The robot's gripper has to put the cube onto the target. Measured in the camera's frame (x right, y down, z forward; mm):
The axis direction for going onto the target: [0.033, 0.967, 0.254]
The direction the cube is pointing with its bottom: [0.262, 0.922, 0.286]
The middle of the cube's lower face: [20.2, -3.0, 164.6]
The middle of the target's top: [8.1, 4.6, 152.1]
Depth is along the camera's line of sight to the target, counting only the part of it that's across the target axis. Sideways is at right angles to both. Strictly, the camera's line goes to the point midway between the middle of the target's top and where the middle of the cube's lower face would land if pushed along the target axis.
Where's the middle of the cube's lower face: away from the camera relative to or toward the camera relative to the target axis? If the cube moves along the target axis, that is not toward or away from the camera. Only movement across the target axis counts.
away
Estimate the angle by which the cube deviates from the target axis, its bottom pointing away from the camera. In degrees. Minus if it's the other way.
4
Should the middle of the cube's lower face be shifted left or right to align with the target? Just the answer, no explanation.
left
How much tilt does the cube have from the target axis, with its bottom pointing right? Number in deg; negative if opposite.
13
